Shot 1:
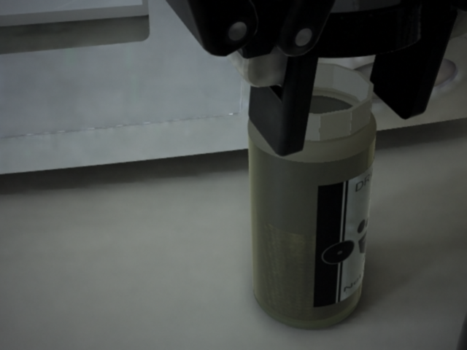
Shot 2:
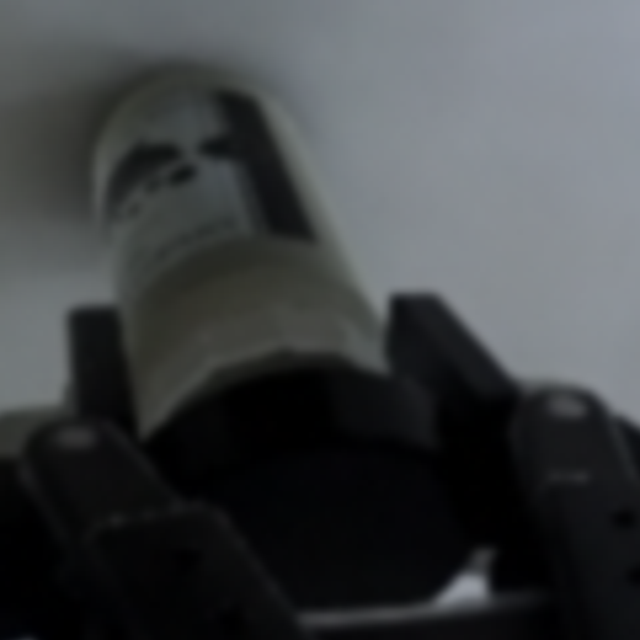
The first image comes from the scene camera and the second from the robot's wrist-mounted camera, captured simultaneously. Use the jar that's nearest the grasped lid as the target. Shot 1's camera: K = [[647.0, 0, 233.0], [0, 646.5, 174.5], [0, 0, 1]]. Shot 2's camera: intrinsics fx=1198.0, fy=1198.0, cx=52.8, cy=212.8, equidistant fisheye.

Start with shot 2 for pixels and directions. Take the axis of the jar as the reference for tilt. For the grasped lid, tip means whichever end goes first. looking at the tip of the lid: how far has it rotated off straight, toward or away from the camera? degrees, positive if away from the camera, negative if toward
-7°
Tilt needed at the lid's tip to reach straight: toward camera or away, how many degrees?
Away, 7°
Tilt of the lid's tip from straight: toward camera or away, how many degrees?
Toward, 7°
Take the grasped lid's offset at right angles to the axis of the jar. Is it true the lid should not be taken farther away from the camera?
No
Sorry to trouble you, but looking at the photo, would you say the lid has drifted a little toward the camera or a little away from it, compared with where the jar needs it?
toward
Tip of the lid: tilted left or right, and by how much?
Right by 2°
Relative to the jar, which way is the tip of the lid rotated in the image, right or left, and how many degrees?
Right, 2 degrees
